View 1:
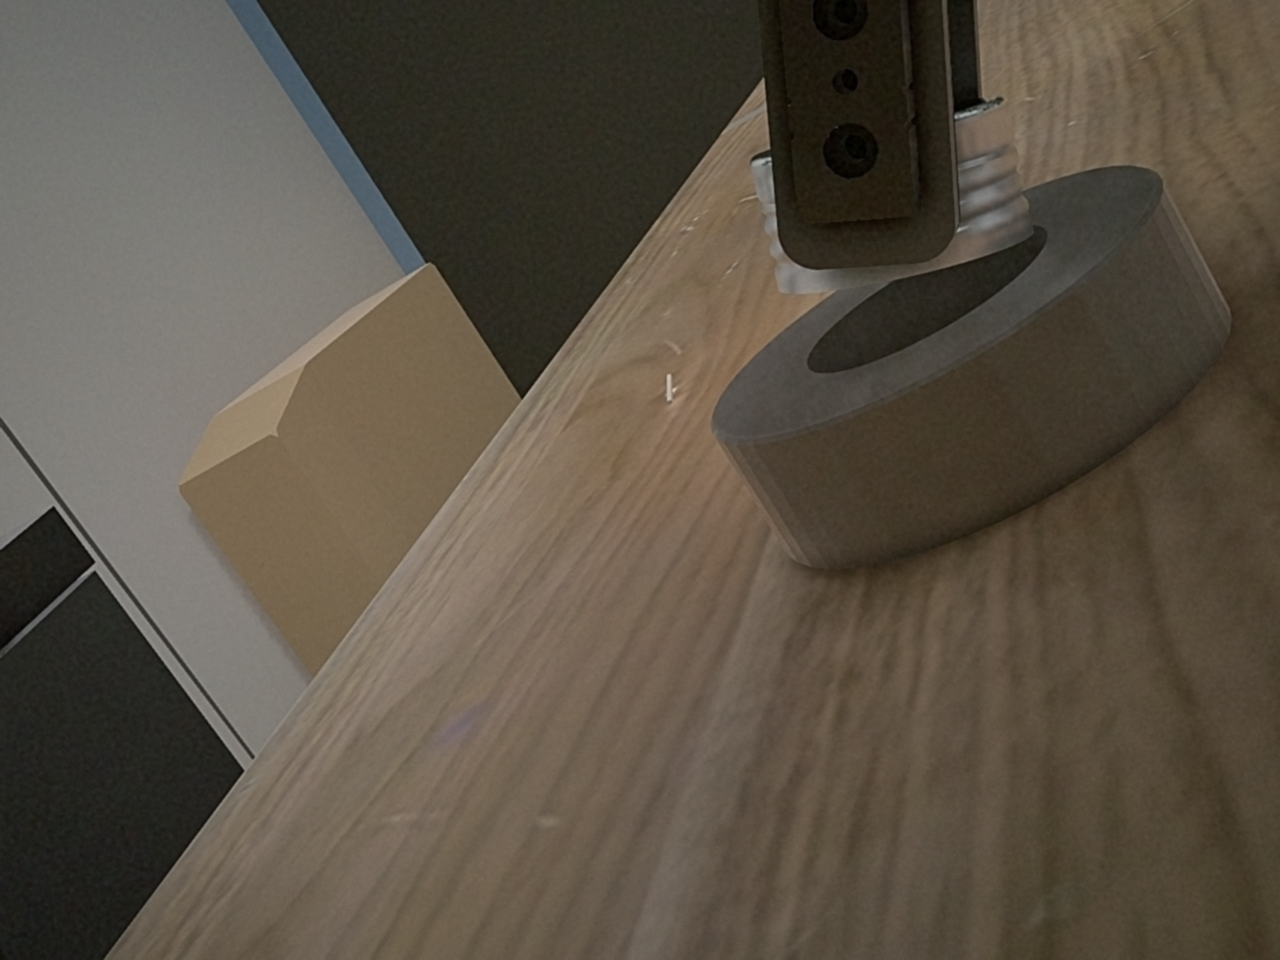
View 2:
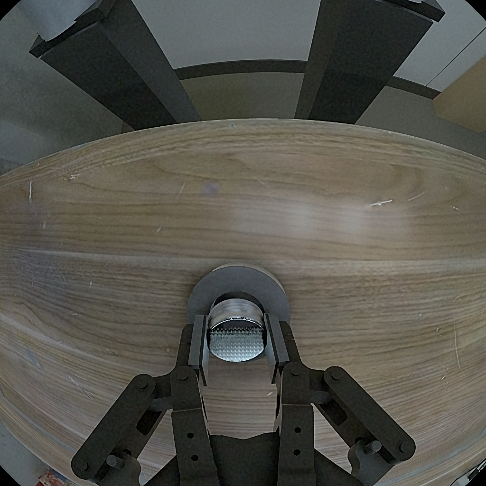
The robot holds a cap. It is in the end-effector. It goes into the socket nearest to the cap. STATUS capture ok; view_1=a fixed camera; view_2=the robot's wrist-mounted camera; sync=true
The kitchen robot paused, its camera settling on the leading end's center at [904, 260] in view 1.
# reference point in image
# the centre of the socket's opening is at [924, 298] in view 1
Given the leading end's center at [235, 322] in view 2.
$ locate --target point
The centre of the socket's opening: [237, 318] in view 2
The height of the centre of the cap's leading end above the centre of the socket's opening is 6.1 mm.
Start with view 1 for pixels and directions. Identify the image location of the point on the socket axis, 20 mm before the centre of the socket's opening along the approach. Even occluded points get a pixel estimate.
[853, 173]
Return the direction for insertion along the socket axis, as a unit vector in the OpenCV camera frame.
[0.52, 0.82, 0.25]
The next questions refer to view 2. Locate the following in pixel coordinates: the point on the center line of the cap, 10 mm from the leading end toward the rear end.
[236, 332]
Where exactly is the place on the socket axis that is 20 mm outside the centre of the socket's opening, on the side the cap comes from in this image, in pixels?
[233, 330]
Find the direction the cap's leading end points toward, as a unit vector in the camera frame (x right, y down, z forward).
[-0.06, -0.31, 0.95]
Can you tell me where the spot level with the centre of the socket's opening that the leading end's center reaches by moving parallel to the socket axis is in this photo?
[236, 318]
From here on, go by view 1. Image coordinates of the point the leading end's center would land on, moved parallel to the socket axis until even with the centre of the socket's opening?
[926, 297]
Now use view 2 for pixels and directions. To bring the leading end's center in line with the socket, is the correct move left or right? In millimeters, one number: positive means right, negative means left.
0.1
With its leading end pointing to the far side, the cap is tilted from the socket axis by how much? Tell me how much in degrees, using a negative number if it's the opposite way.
-13.0
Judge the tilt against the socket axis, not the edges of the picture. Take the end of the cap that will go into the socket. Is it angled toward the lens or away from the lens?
Toward the lens
